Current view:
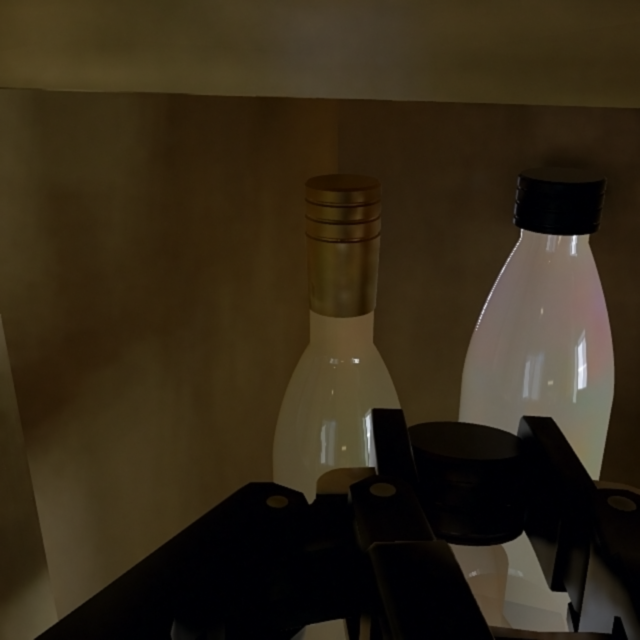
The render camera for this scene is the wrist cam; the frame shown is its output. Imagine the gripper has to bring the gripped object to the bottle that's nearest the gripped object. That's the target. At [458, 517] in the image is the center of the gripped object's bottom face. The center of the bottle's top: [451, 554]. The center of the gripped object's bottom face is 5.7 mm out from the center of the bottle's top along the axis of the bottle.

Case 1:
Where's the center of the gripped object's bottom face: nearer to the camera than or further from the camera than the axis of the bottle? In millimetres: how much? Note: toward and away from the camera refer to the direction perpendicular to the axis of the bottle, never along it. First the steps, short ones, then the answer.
Leading end at [458, 517], bottle at [451, 554]
Gap along the axis ≈ 5.7 mm
Pushed straight on, it lands at [456, 537]
Its miss has a component of 17.7 px further from the camera
Scale that way ≈ 2.86 px/mm
Offset = 17.7 / 2.86 = 6.2 mm
Answer: further, 6.2 mm
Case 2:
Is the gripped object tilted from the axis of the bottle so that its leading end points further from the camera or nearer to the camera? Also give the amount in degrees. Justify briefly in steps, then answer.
If it were straight, the gripped object would be seen about 53° from end-on
It's seen about 67° from end-on
Its upper end leans 67 - 53 = 14° further from the camera, so its leading end points nearer to the camera
Answer: nearer, 14°
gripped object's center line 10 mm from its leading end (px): [461, 476]
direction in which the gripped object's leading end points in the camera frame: [-0.04, 0.99, 0.14]
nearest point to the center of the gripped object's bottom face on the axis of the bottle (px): [453, 534]
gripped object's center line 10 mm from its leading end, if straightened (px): [461, 481]
